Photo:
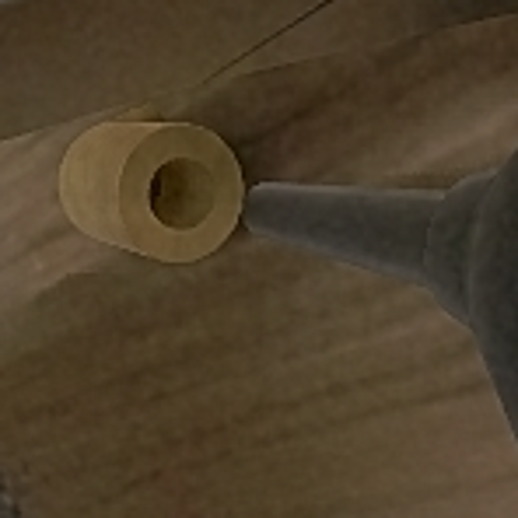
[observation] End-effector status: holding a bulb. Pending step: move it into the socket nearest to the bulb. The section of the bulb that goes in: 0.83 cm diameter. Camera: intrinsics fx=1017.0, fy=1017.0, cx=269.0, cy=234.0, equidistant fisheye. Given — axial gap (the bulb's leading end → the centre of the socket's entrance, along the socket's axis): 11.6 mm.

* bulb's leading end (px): [260, 209]
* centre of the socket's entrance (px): [182, 193]
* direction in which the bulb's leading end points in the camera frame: [-0.55, -0.11, 0.83]
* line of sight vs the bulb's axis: 33°
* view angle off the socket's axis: 24°
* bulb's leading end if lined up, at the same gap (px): [221, 200]
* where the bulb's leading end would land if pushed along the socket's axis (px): [219, 201]
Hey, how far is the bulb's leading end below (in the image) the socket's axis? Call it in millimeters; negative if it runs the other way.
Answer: 0.2
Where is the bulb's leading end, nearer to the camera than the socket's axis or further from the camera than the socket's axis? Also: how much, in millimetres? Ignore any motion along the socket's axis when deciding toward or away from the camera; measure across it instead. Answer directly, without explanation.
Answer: 5.5 mm further
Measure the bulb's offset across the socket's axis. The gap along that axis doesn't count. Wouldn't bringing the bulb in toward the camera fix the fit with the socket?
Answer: Yes
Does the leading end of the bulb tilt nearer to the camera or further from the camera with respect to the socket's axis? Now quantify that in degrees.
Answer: 4° nearer
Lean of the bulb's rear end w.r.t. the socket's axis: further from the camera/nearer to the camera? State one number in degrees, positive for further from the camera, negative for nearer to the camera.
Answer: 4
